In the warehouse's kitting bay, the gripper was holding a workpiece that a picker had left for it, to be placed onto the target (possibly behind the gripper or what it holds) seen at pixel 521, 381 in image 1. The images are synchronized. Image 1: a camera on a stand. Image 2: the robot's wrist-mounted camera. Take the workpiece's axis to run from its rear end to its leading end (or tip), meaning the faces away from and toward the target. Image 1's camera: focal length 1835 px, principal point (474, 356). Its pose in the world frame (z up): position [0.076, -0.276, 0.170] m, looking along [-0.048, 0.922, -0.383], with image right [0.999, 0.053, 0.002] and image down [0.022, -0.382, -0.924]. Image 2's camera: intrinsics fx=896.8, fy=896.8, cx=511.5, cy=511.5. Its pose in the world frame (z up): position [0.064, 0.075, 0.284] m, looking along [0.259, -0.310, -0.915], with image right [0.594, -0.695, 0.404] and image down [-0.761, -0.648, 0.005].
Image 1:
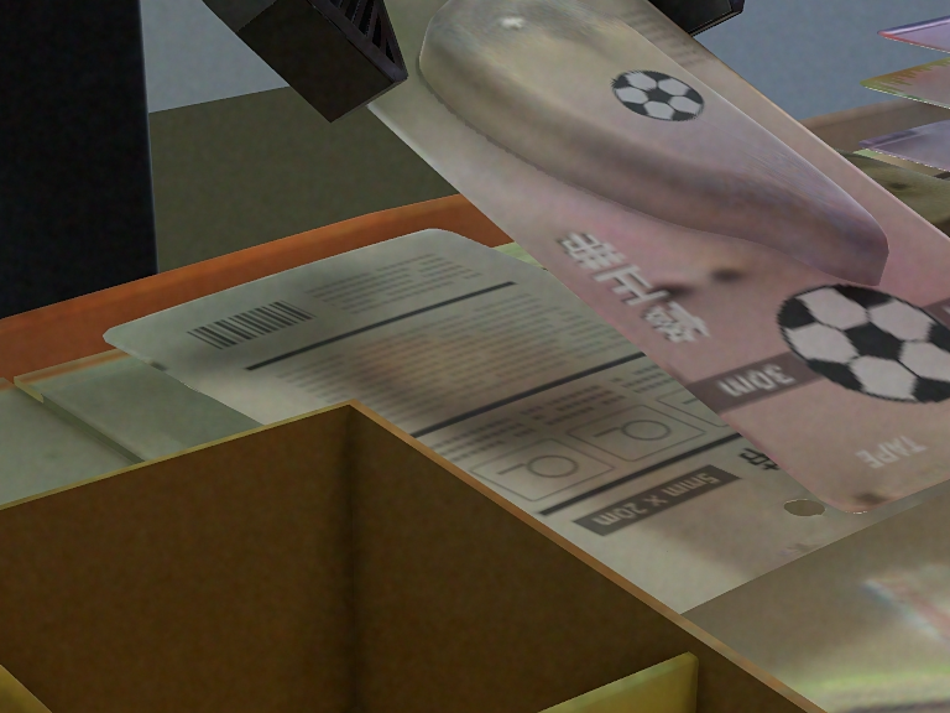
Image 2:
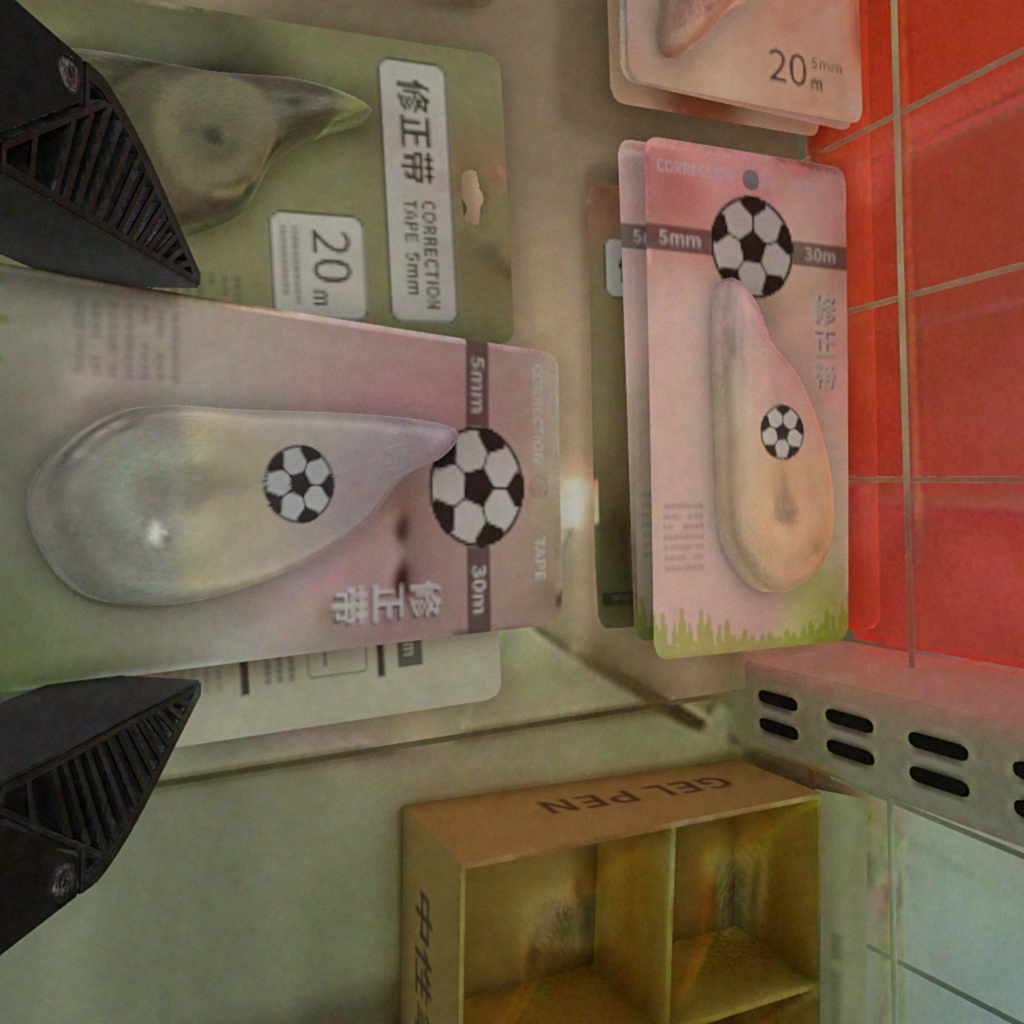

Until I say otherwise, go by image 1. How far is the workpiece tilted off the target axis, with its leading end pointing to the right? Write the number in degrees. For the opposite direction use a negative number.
-11
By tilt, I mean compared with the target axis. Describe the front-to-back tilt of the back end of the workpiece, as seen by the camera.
Leaning toward the camera
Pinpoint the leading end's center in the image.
(678, 191)
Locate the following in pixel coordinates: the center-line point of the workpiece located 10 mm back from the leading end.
(692, 144)
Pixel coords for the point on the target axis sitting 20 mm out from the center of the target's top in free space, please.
(522, 282)
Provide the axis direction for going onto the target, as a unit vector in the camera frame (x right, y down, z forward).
[0.00, 0.92, 0.38]
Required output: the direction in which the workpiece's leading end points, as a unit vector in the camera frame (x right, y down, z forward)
[-0.18, 0.77, 0.61]
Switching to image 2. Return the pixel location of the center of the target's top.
(218, 569)
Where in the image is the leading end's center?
(312, 484)
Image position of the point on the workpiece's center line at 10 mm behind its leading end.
(334, 484)
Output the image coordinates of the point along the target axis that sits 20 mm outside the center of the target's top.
(226, 574)
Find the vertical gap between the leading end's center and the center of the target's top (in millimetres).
38.0
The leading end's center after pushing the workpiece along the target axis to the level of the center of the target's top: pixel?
(285, 487)
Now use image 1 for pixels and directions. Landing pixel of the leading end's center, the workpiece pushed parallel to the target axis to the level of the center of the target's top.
(669, 382)
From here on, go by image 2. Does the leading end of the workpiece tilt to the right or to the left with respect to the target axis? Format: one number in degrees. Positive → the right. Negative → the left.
-19
